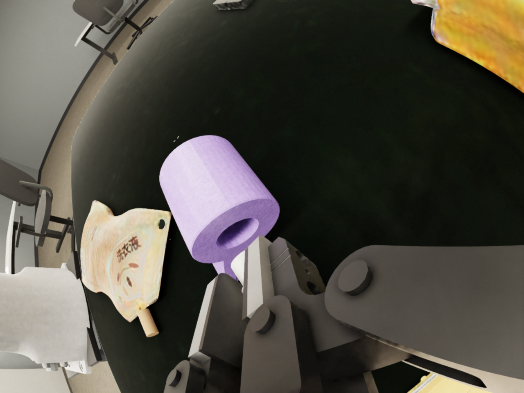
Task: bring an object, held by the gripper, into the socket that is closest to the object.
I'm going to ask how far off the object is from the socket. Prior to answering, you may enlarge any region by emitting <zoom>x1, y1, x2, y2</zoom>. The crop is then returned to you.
<zoom>190, 190, 290, 290</zoom>
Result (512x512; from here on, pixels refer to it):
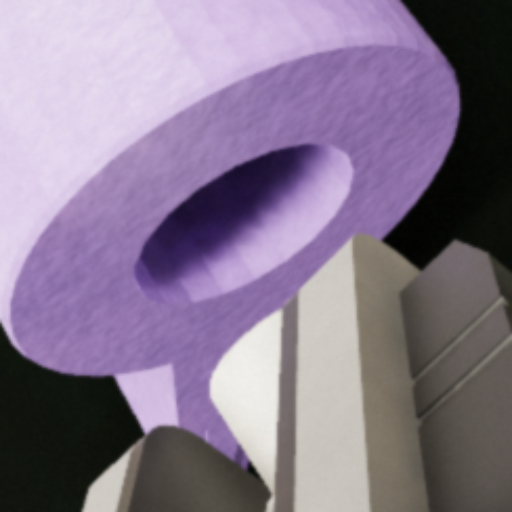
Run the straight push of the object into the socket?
Not yet. Shift the object 2 mm right. Then push it straight in.
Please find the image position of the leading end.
[290, 339]
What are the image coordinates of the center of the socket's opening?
[246, 228]
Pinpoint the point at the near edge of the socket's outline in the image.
[216, 177]
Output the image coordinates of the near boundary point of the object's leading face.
[270, 309]
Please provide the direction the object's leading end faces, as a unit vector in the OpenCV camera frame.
[-0.55, -0.68, 0.48]
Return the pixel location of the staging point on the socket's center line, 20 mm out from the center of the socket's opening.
[378, 433]
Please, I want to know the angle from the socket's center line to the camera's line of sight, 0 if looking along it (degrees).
65 deg
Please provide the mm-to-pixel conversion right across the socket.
12.5
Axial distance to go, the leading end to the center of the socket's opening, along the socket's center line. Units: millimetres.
10 mm
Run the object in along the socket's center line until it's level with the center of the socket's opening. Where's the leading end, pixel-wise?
[228, 239]
